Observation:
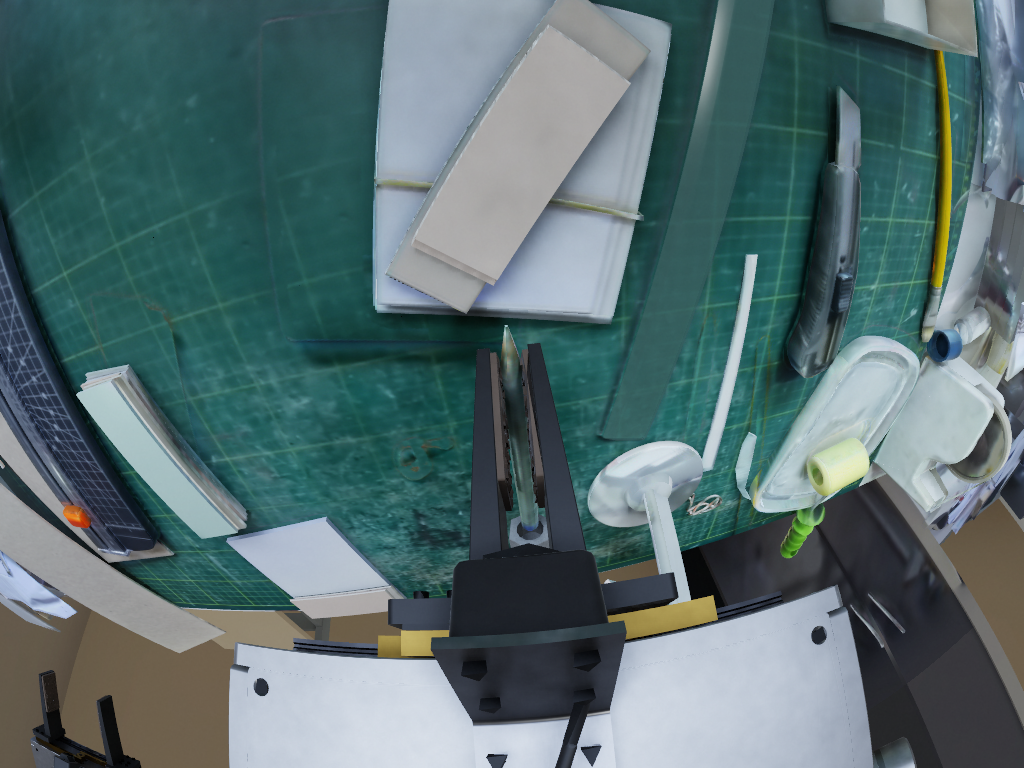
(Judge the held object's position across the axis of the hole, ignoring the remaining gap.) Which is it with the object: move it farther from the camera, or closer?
Move it closer to the camera, 2 mm.

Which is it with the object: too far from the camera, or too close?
Too far from the camera, 2 mm.

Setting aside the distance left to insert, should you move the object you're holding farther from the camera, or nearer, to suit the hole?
Nearer

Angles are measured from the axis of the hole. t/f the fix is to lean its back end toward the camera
false

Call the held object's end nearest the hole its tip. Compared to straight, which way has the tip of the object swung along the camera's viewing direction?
Away from the camera
